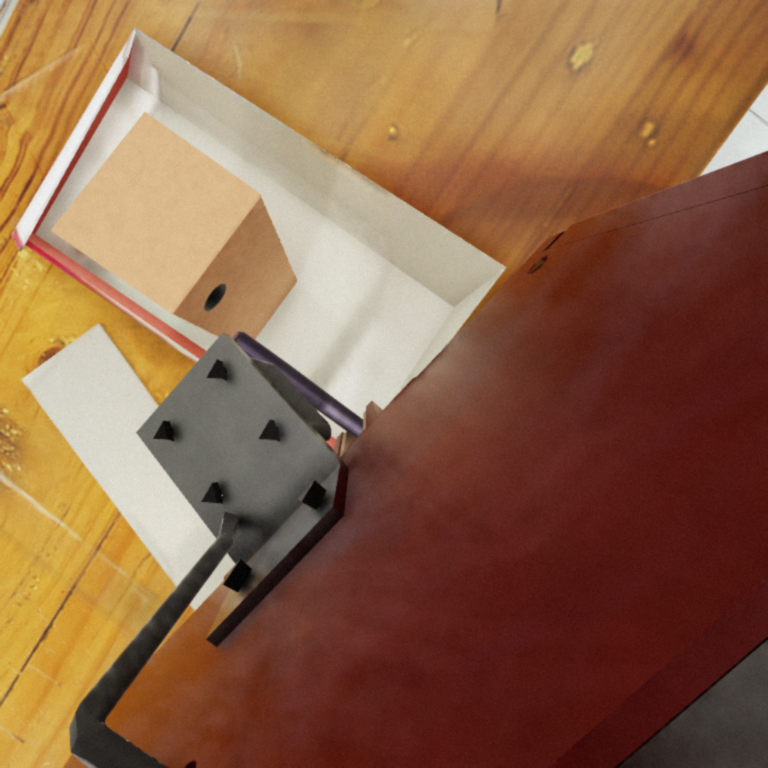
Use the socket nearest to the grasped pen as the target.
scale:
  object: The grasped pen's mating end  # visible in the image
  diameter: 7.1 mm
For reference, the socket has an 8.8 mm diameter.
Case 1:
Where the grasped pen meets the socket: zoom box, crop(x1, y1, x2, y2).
crop(150, 250, 320, 420)
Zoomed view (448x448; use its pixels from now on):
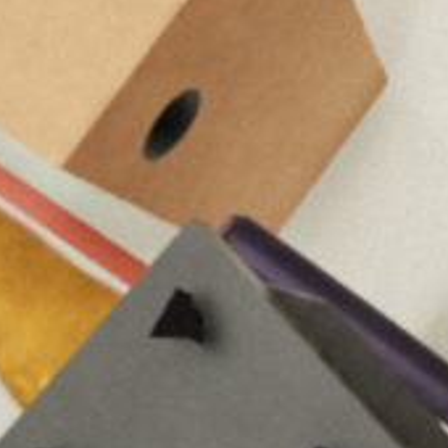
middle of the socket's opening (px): (172, 125)
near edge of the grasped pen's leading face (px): (225, 233)
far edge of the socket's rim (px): (183, 134)
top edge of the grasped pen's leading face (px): (239, 208)
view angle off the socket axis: 69 degrees
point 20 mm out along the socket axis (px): (311, 222)
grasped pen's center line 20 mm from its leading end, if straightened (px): (360, 325)
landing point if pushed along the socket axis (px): (139, 172)
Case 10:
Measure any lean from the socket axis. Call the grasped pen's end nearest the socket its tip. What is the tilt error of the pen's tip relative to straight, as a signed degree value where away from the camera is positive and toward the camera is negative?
-27°
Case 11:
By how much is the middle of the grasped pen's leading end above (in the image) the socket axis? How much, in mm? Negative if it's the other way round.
-6.8
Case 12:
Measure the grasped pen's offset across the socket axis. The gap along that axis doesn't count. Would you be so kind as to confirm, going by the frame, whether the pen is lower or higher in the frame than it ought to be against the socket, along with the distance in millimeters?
Lower, 6.8 mm
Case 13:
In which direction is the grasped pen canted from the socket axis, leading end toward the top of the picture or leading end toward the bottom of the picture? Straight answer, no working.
up
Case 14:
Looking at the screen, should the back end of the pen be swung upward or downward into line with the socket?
upward
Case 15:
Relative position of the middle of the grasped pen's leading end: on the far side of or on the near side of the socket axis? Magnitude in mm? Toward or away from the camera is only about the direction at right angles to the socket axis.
far side, 0.4 mm
